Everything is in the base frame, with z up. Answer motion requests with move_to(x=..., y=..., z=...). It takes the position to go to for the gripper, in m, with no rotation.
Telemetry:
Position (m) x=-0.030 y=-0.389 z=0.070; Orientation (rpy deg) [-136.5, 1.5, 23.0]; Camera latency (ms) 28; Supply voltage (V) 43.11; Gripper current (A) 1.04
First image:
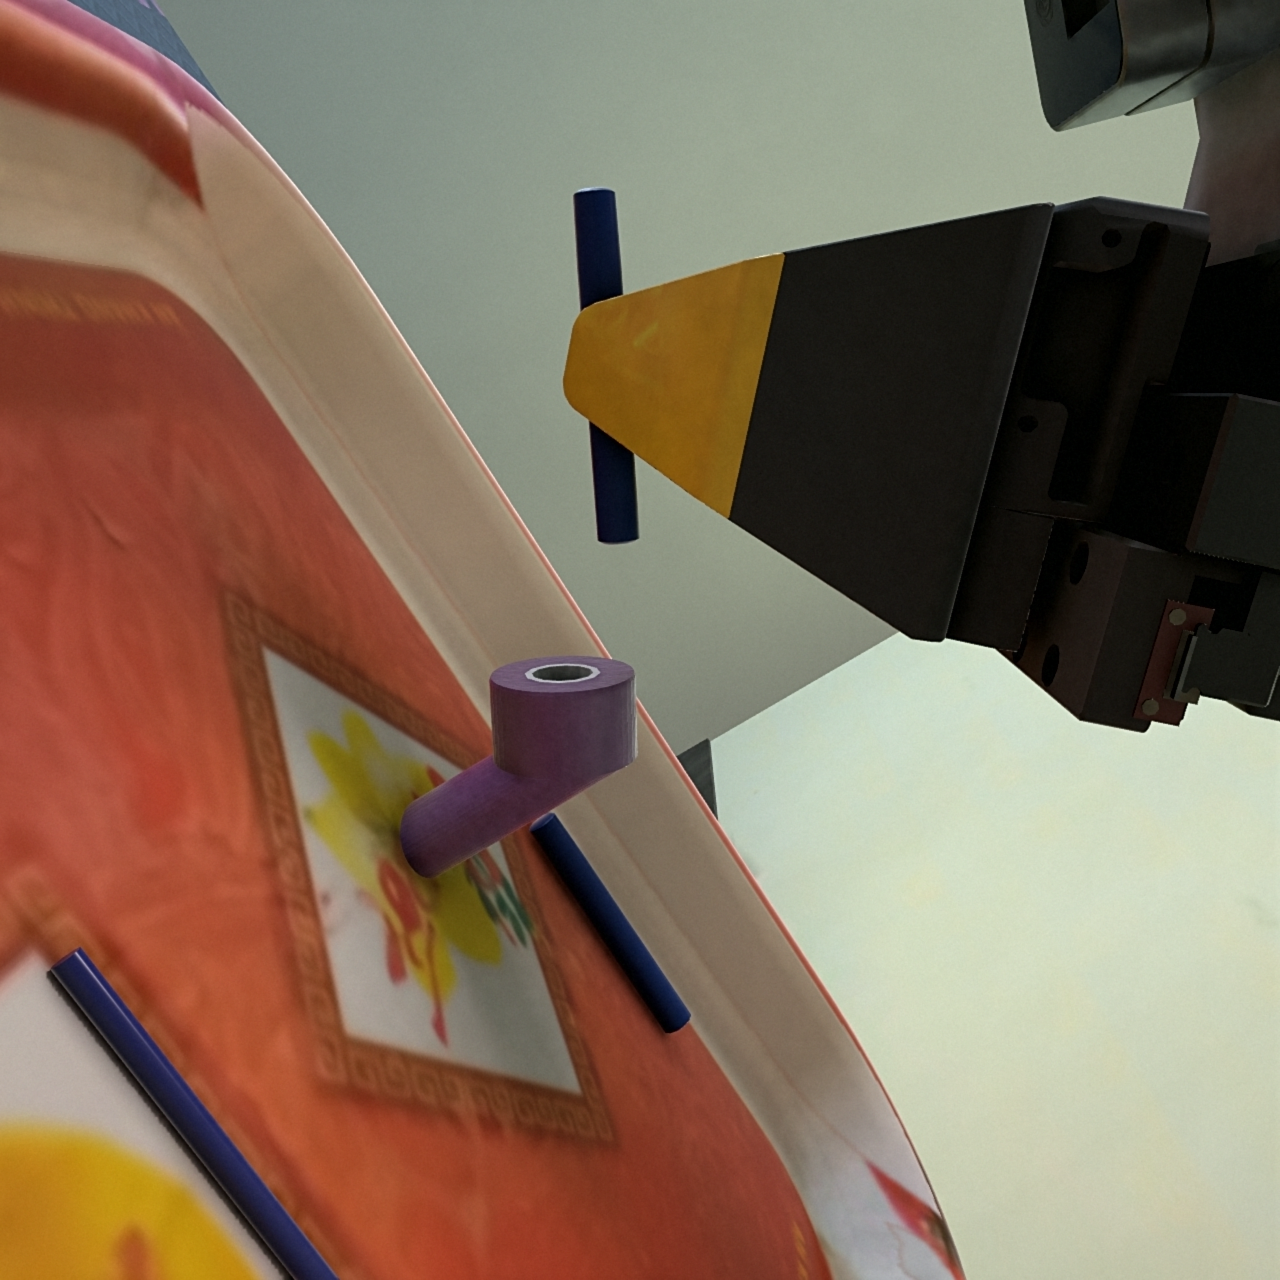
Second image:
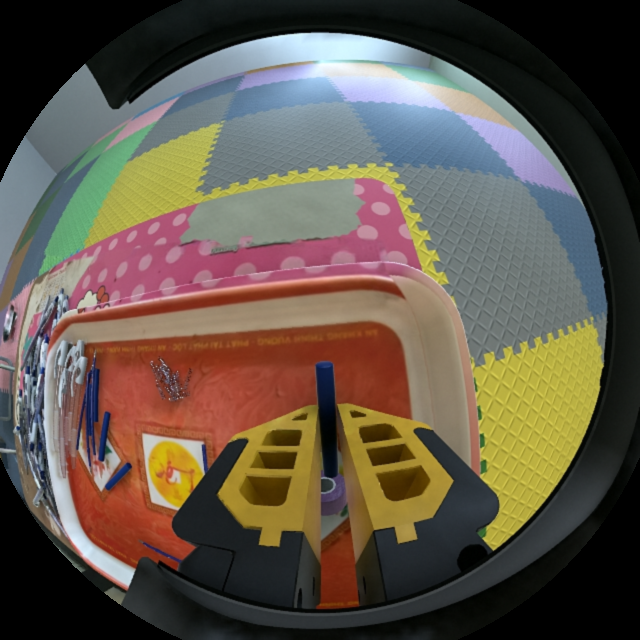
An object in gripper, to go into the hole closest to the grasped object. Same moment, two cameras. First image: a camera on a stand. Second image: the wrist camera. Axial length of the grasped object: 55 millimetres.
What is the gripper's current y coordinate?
-0.389
